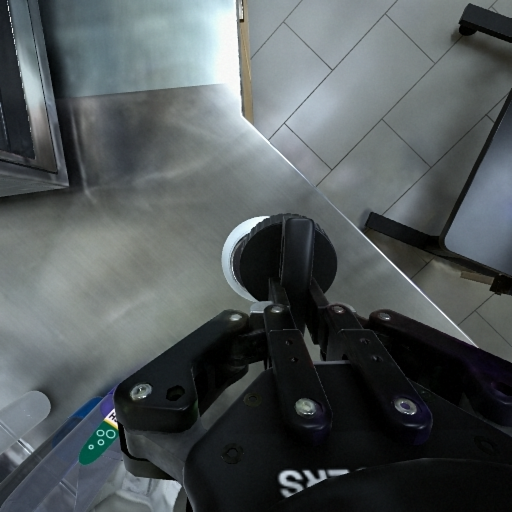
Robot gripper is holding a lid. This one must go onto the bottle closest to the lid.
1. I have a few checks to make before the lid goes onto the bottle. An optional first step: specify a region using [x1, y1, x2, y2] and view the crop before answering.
[210, 160, 400, 350]
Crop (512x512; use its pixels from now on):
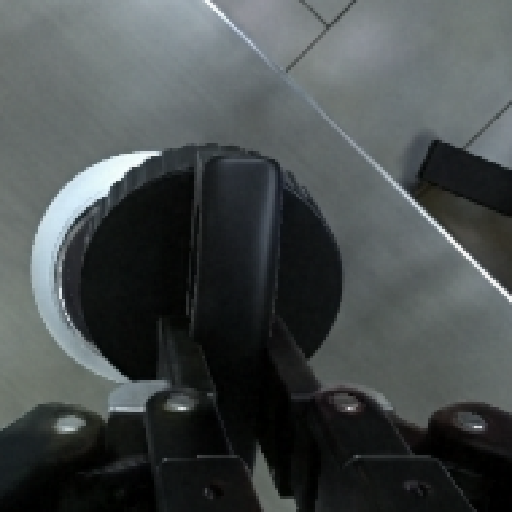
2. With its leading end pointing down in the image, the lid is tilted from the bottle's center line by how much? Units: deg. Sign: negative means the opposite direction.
-18
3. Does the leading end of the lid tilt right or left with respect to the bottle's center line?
left
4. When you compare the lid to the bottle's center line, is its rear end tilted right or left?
right
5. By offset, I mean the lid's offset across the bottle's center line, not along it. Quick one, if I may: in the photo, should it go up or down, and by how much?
Down, 11 mm
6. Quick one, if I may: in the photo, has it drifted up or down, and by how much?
Up, 11 mm
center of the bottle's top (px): x=142, y=282
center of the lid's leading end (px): x=204, y=260
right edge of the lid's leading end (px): x=327, y=259
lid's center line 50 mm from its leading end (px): x=222, y=352
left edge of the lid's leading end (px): x=82, y=262
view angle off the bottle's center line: 8°
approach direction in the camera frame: [0.07, -0.09, 0.99]
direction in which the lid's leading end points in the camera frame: [0.02, -0.40, 0.91]
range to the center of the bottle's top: 26.0 cm
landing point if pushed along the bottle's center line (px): x=200, y=249
